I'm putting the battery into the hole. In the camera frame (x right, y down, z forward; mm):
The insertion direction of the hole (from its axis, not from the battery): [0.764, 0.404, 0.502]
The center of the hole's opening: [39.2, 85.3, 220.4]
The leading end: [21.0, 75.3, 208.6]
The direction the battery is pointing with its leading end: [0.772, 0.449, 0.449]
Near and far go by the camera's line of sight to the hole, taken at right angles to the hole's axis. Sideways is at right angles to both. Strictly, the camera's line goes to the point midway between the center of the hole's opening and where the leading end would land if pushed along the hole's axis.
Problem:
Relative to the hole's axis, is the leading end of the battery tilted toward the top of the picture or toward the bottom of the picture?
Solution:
Down
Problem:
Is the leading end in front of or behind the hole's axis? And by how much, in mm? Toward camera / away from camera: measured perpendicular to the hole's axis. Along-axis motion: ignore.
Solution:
0.2 mm behind
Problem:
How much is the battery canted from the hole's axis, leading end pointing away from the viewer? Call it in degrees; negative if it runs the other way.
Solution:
-2
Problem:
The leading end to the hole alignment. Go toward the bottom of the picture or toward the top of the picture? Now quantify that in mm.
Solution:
0.4 mm down
